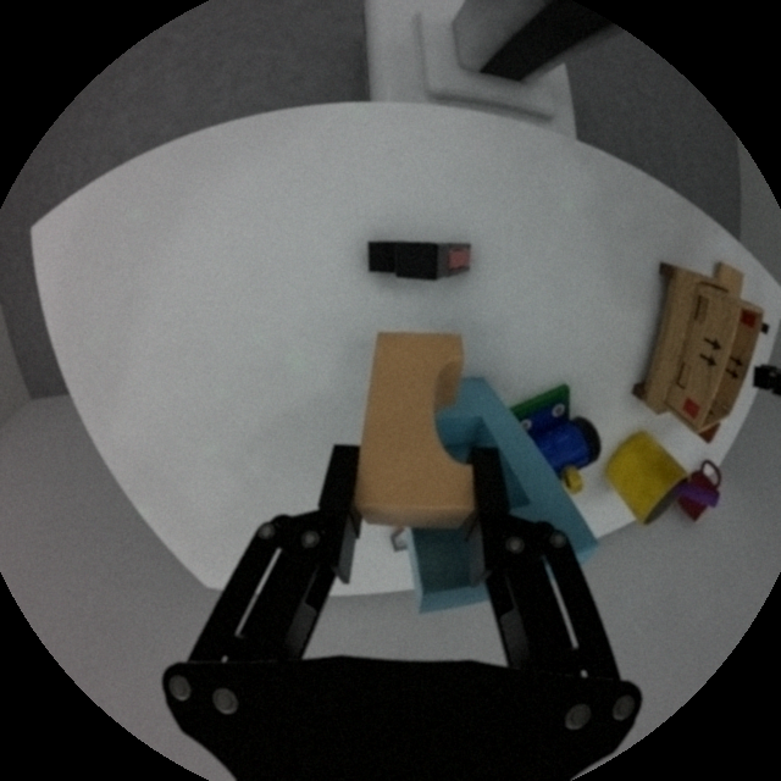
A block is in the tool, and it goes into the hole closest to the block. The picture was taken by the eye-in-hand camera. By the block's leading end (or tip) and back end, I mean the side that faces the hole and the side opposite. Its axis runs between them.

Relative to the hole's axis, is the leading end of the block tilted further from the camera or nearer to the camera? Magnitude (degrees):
24° further
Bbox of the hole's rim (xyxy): [424, 416, 532, 519]
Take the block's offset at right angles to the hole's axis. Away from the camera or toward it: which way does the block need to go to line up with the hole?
away
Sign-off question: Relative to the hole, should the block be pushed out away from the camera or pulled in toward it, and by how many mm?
Out away from the camera, 15.0 mm
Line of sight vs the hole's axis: 48°
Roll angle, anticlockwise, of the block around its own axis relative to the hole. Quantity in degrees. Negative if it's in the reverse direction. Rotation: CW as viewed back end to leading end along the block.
-11
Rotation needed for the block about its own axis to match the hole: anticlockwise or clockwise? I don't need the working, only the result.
Anticlockwise
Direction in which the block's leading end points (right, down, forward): [0.06, 0.59, 0.81]
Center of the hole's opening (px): (472, 458)
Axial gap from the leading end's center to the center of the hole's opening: 15.6 mm
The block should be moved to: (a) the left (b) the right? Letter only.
b
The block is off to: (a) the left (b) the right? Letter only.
a
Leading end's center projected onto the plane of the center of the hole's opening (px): (414, 476)
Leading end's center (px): (416, 446)
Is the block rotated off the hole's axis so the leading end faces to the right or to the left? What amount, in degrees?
3° left
